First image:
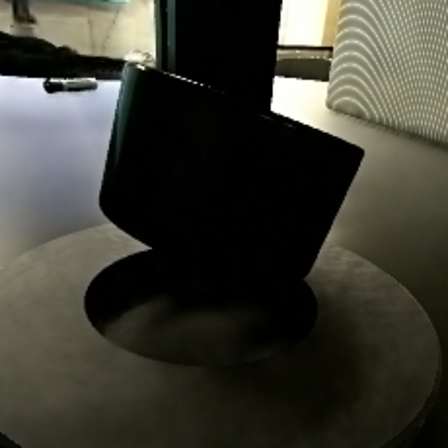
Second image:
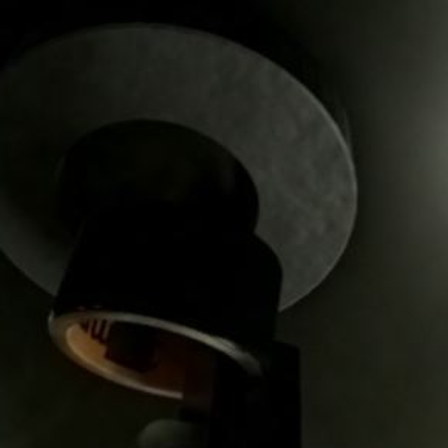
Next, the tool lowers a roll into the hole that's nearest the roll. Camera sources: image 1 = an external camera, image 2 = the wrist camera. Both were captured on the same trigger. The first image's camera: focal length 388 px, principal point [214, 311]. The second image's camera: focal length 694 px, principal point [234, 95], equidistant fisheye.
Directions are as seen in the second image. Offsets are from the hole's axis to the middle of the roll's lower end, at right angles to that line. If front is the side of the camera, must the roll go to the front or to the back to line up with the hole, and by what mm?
To the front, 5.9 mm.
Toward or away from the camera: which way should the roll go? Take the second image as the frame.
Toward the camera
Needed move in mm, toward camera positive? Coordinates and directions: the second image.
5.9 mm
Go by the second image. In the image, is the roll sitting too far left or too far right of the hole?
Right
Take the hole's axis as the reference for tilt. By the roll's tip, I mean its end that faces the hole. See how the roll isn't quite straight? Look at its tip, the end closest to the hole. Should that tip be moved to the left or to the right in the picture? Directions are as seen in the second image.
Left
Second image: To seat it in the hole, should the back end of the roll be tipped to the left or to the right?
right
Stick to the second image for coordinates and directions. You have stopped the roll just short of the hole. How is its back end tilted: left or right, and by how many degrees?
Left, 4°
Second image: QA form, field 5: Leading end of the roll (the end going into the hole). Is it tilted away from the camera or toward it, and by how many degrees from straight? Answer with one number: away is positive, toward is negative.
-16°
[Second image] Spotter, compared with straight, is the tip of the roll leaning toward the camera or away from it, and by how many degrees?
Toward the camera, 16°
